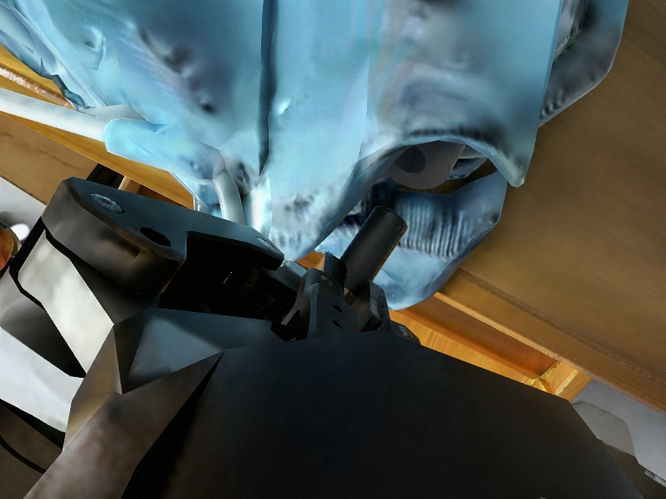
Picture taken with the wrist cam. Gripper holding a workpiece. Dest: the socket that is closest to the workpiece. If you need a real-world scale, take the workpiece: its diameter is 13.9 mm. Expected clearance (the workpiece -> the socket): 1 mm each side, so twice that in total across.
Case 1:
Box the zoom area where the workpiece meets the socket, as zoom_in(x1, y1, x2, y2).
zoom_in(240, 100, 490, 350)
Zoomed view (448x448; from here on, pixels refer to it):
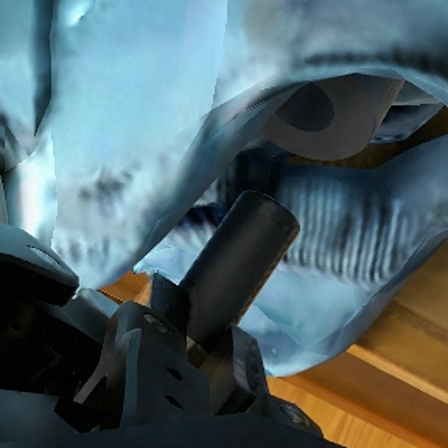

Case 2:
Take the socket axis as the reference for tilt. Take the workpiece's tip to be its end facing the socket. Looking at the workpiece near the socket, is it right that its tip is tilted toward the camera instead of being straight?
Yes

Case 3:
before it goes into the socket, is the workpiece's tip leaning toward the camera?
yes

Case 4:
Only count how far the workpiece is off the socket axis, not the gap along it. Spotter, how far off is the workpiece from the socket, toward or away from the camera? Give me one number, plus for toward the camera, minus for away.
+2.6 mm

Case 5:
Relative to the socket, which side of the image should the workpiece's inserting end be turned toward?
Left

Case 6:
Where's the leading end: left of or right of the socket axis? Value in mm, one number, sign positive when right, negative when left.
6.8

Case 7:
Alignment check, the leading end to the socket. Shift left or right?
Left
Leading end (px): (272, 209)
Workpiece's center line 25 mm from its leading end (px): (203, 311)
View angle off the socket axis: 50.4°

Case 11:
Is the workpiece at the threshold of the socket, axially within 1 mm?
No
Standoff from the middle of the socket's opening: 28.4 mm
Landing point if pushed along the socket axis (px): (331, 114)
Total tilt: 15.5°
